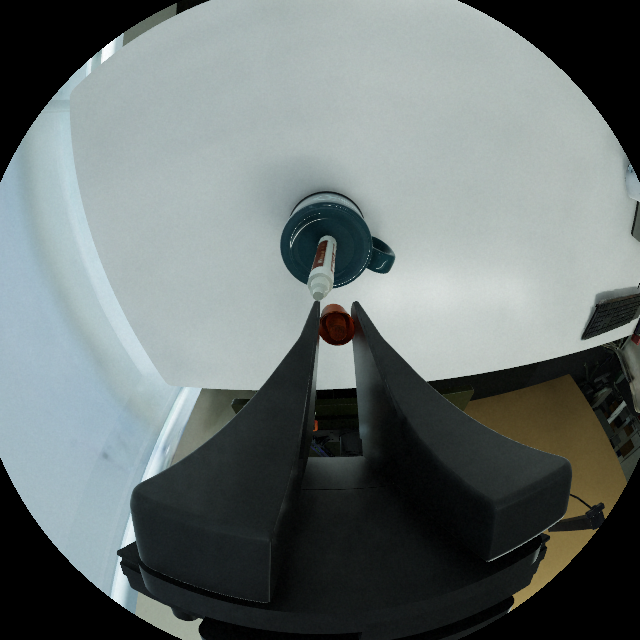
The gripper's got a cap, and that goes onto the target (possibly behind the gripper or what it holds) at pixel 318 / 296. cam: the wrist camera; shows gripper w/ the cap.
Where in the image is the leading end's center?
[334, 315]
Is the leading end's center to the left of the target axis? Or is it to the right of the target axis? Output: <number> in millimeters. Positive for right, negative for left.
+10
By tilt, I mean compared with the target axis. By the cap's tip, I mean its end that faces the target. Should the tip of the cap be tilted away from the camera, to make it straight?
No
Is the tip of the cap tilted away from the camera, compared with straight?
Yes
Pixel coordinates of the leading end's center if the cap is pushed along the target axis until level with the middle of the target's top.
[333, 305]
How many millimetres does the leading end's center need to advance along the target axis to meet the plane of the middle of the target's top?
11 mm
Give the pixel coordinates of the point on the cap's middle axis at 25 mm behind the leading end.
[334, 332]
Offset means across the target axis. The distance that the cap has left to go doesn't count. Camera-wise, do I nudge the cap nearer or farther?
nearer
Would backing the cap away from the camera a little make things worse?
Yes
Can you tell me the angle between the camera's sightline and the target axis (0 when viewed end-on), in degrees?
30°
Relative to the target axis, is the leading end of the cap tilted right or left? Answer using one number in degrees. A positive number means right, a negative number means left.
+1
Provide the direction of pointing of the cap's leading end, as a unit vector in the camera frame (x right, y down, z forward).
[0.04, -0.34, 0.94]
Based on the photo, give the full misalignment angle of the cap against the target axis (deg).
15°
